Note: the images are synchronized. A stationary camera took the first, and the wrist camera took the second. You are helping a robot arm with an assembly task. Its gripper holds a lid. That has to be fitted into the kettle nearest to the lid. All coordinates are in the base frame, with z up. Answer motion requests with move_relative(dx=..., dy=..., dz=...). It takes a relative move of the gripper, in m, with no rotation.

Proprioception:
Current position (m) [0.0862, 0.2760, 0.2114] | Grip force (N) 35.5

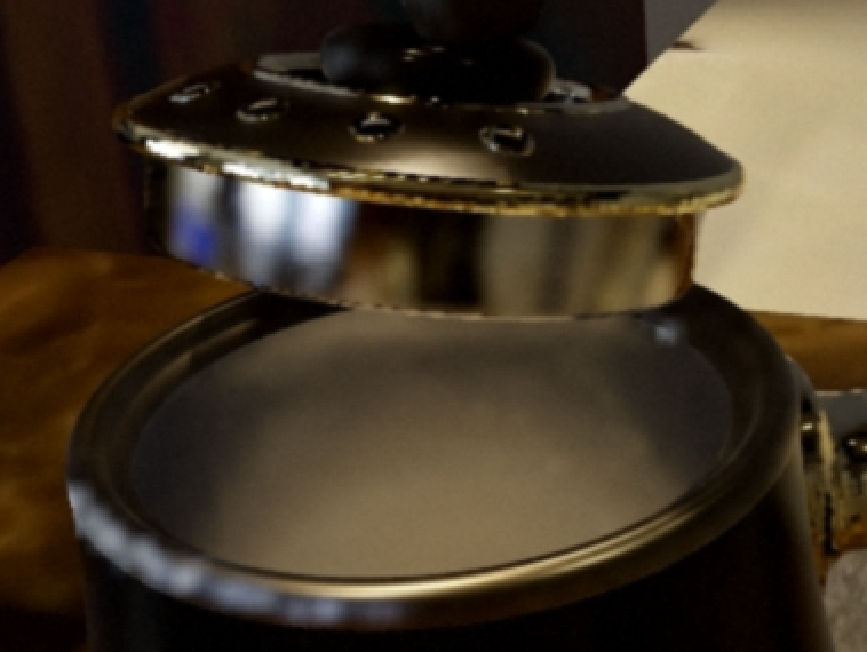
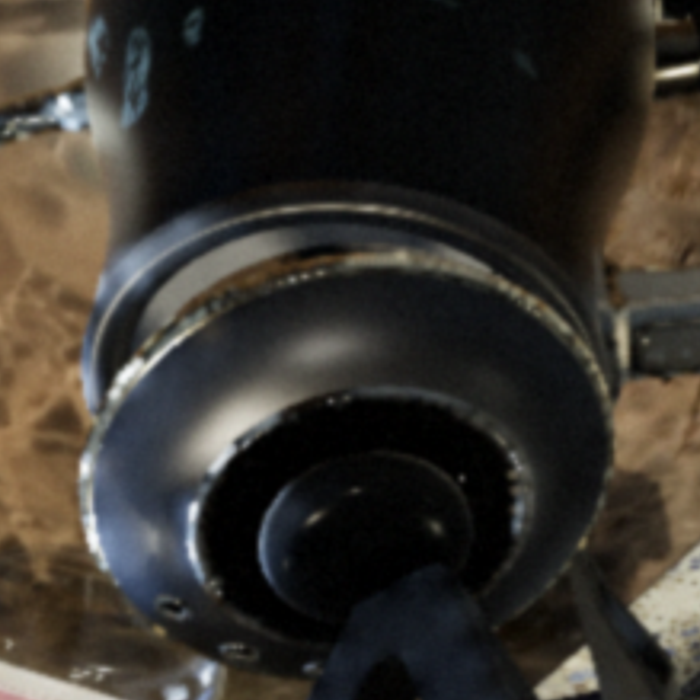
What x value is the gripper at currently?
0.0862

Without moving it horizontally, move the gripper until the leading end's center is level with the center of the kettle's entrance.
move_relative(dx=0.0000, dy=0.0000, dz=-0.0144)
